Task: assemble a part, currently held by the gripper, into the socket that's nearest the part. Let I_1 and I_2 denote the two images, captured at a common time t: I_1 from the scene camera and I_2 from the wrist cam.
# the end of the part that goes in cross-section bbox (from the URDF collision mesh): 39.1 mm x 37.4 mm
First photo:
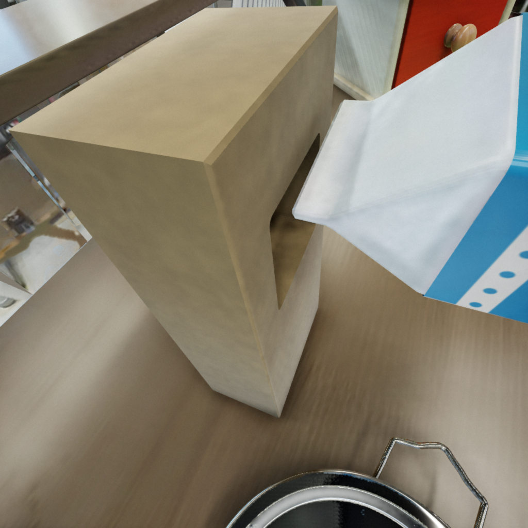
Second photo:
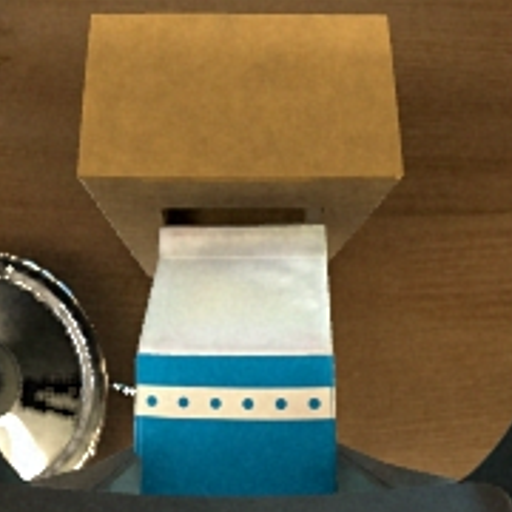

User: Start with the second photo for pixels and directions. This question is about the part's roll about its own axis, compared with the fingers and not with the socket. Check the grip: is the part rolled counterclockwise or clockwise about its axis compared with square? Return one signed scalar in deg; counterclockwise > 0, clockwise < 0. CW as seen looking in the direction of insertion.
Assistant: 8
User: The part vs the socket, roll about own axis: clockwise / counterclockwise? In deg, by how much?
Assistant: Counterclockwise, 8°
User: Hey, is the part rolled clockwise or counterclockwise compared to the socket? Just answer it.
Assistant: Counterclockwise
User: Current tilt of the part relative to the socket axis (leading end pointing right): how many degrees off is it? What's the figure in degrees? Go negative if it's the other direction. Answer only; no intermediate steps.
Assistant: 0
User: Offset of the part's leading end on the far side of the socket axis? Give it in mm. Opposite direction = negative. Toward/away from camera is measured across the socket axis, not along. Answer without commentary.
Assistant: -25.1
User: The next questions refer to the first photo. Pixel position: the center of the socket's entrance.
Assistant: x=298, y=225
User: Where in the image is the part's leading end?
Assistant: x=318, y=152
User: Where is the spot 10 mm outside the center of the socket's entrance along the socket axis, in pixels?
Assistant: x=331, y=232
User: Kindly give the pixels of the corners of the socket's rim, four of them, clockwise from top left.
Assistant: x=320, y=128, x=316, y=225, x=279, y=312, x=267, y=224
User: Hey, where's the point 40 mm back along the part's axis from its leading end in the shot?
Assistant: x=521, y=181
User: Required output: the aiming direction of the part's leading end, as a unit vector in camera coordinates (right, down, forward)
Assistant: [-0.92, -0.25, 0.31]
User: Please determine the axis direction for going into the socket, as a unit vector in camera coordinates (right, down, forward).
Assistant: [-0.92, -0.24, 0.31]
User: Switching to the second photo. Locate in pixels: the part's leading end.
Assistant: x=241, y=224
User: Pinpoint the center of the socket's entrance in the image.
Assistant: x=239, y=225
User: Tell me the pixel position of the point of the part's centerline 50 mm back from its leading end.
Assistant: x=242, y=444
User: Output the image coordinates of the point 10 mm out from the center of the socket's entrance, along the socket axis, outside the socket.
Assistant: x=239, y=262
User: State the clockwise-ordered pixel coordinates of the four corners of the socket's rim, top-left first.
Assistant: x=156, y=207, x=325, y=207, x=307, y=238, x=168, y=239
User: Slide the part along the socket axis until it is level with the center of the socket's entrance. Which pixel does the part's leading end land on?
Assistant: x=241, y=202
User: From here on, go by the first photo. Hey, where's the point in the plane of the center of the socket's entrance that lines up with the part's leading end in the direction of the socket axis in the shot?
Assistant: x=296, y=150
